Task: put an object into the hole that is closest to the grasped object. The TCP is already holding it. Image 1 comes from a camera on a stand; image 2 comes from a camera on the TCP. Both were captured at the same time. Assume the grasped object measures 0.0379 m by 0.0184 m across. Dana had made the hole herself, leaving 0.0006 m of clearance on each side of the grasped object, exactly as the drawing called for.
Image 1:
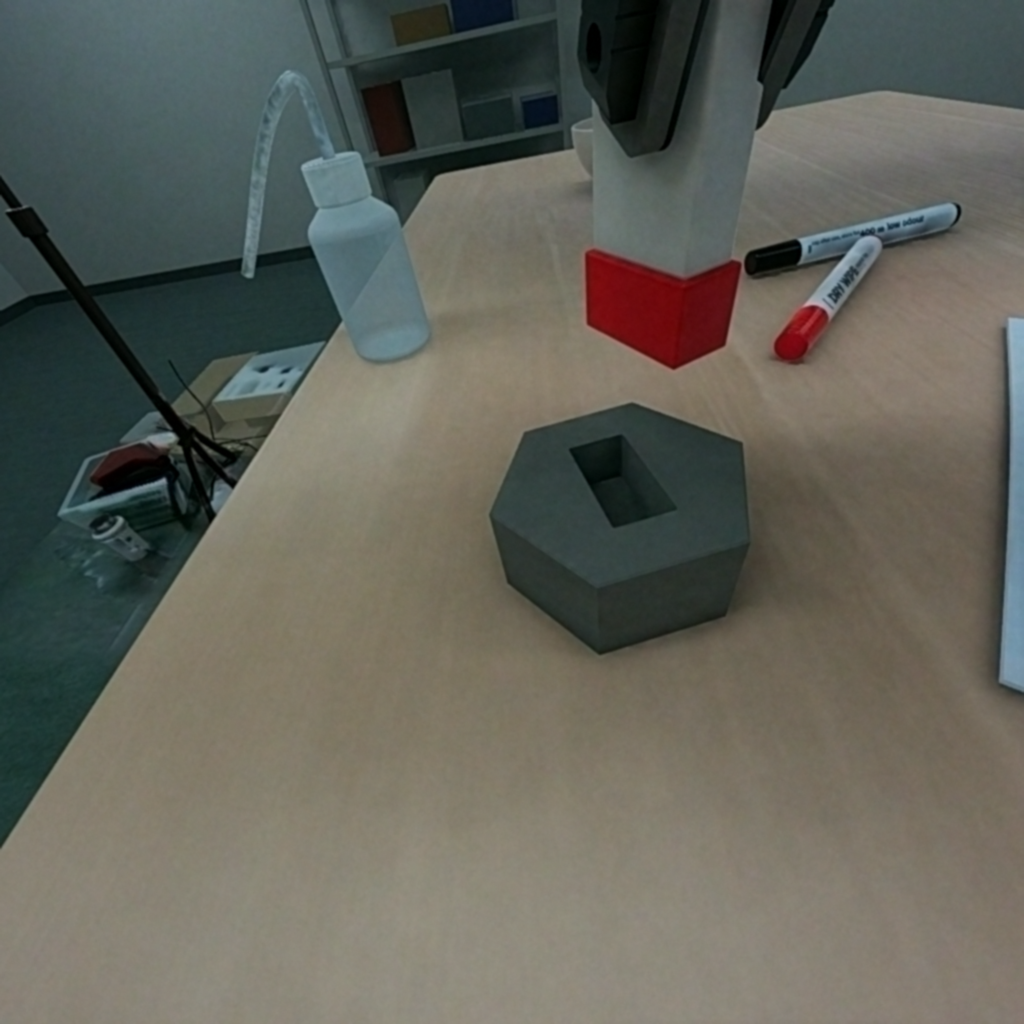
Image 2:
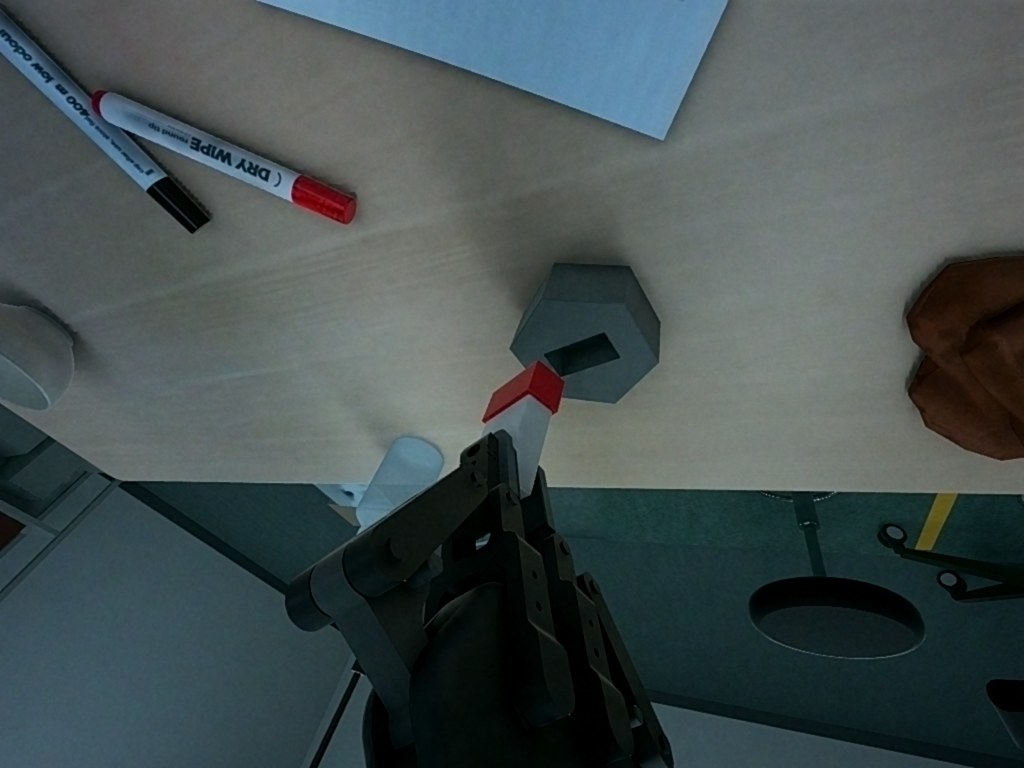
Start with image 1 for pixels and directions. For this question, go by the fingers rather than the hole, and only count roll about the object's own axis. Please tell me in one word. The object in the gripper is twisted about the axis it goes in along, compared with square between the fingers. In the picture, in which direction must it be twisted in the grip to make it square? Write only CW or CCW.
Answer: CW
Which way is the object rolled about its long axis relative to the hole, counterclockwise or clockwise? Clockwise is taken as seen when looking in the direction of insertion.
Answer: Counterclockwise
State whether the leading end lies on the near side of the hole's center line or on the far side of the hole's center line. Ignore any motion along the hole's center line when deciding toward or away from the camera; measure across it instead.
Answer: Far side
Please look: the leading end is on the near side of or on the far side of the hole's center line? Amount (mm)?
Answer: Far side, 22 mm
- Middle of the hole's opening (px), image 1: (618, 476)
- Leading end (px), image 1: (650, 335)
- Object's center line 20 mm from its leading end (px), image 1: (656, 259)
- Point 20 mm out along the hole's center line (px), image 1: (619, 423)
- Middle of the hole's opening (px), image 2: (581, 356)
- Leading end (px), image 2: (527, 387)
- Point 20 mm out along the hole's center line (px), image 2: (575, 380)
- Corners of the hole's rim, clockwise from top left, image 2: (542, 354), (604, 331), (621, 357), (560, 377)
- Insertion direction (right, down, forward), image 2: [0.25, -0.69, 0.68]
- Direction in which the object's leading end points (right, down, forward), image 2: [0.25, -0.68, 0.69]
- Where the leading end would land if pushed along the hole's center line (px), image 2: (541, 344)
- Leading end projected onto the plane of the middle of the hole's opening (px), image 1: (644, 434)
